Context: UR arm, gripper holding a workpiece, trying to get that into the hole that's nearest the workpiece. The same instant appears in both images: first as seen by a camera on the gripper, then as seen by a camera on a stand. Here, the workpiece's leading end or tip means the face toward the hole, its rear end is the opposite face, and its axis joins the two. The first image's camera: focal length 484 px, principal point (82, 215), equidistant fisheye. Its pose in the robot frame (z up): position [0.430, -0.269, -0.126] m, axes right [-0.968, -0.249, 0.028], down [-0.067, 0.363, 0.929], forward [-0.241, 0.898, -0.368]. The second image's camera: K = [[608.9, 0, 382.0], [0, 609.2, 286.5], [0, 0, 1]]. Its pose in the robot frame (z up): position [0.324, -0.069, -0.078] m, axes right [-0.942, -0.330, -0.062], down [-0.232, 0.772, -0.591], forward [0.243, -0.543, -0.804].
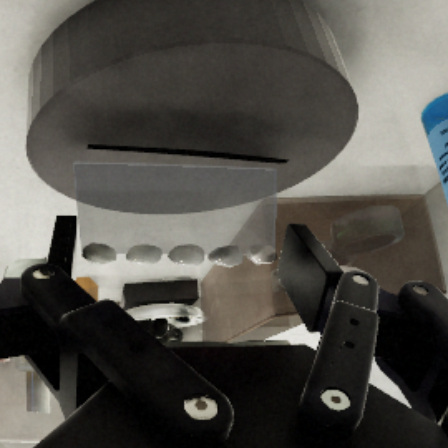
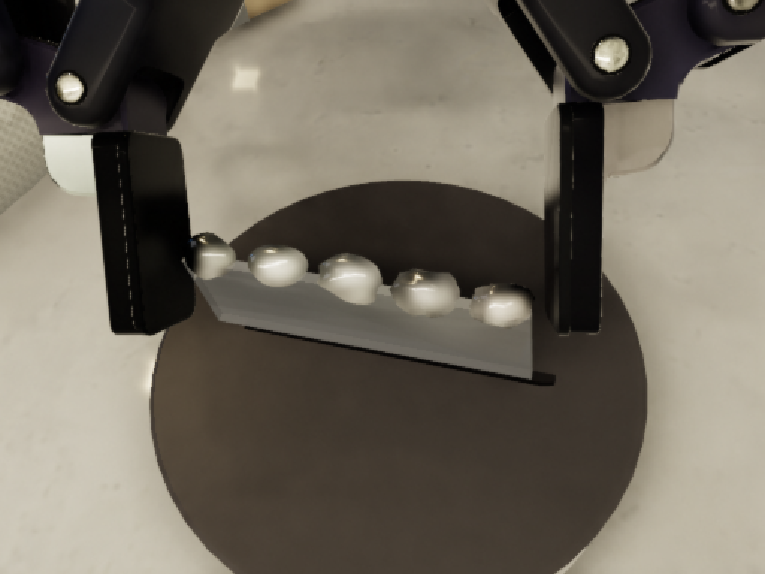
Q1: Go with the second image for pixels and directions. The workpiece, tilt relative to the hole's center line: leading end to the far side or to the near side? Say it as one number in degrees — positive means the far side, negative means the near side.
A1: 8

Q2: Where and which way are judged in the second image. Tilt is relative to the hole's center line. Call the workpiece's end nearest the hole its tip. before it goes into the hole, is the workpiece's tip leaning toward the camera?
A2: no

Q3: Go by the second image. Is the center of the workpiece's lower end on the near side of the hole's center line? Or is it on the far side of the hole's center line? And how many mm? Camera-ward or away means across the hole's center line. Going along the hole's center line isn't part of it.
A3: 0 mm

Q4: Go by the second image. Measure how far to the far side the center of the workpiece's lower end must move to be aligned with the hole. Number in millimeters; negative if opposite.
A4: 0

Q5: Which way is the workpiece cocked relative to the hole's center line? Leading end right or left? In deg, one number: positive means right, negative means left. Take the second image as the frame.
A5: 2

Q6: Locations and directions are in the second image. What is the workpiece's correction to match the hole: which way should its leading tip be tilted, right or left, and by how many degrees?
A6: Left, 2 degrees
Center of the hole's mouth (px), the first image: (195, 153)
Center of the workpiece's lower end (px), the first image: (182, 164)
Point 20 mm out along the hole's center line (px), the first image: (203, 206)
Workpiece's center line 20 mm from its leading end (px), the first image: (186, 221)
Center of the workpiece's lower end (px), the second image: (369, 345)
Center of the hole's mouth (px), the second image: (393, 349)
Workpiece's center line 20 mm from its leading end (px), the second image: (360, 307)
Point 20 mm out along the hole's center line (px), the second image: (388, 302)
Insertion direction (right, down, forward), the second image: [0.06, 0.59, 0.80]
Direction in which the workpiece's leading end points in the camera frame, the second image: [0.08, 0.47, 0.88]
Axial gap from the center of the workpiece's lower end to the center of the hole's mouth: 4 mm
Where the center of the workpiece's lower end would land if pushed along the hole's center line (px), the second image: (371, 353)
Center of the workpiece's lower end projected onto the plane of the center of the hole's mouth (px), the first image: (180, 155)
